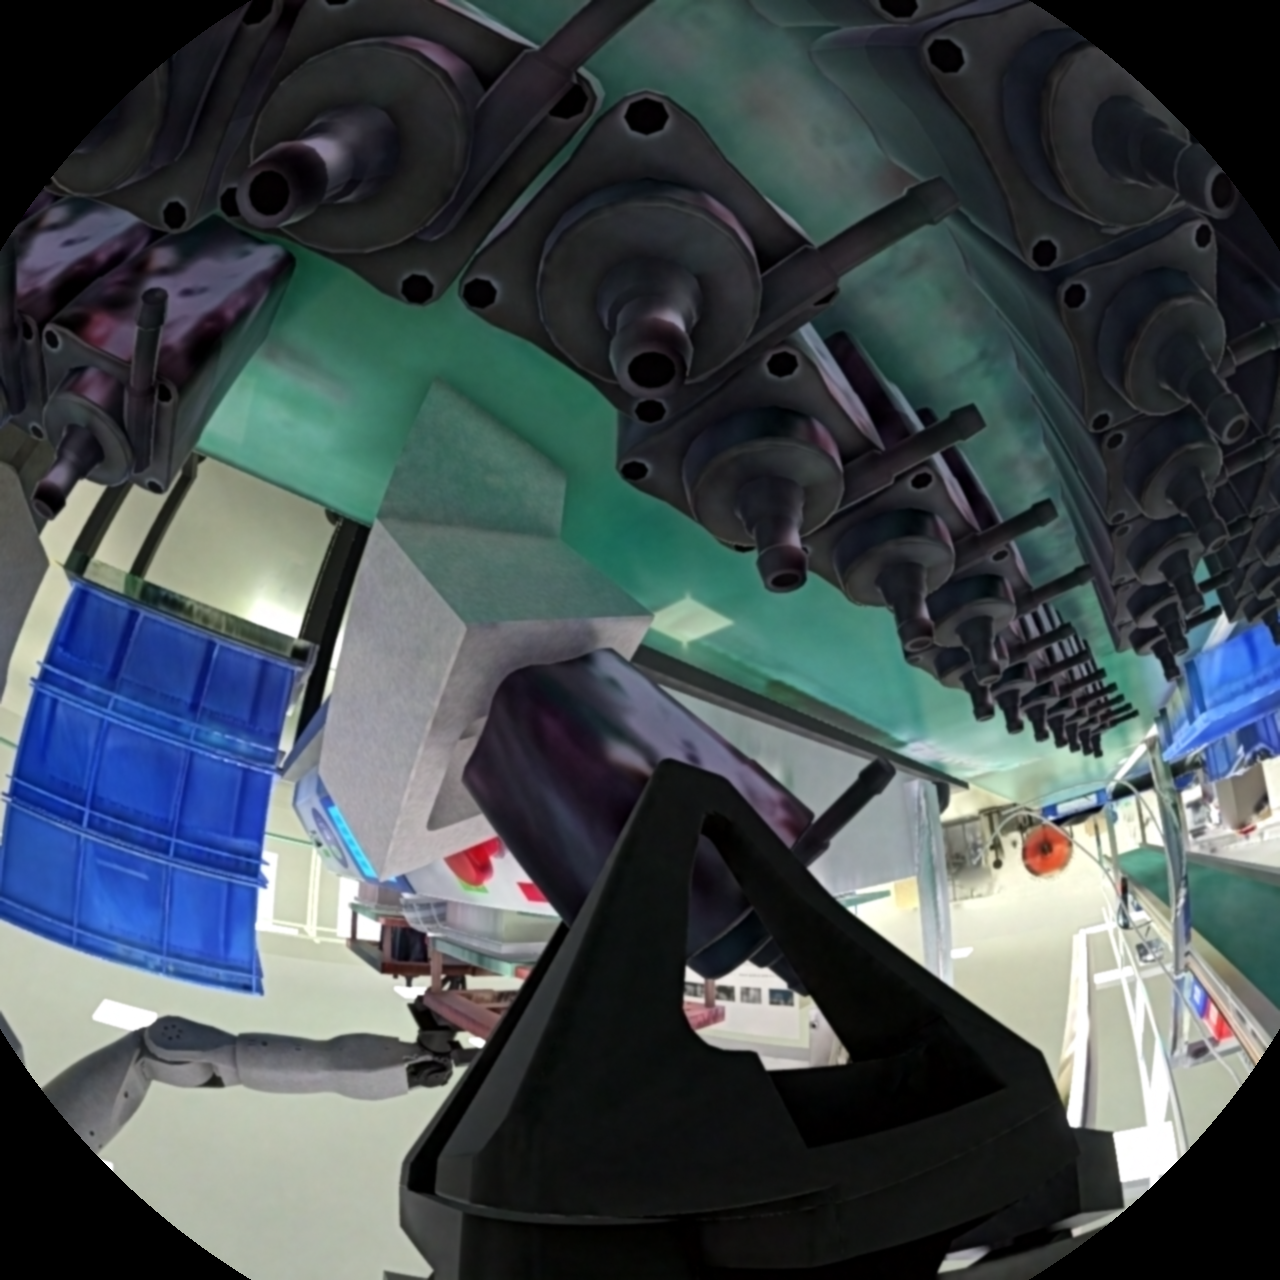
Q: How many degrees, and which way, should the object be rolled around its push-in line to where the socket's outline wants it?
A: 4° clockwise.
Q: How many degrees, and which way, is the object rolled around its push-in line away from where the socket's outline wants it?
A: 4° counterclockwise.
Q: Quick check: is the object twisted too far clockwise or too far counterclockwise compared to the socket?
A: counterclockwise
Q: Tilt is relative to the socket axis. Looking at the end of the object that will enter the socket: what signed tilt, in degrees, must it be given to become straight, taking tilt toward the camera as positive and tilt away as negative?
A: -3°
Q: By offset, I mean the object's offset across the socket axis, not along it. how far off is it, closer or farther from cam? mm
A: closer, 18 mm
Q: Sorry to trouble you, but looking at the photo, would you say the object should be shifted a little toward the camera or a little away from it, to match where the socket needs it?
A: away
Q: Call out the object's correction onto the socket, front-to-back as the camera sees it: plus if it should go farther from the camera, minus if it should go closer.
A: +18 mm
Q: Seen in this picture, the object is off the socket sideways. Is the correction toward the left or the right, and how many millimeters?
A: Toward the left, 15 mm
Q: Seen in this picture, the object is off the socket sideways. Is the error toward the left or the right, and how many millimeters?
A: Toward the right, 15 mm
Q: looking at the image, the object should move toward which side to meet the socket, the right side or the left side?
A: the left side
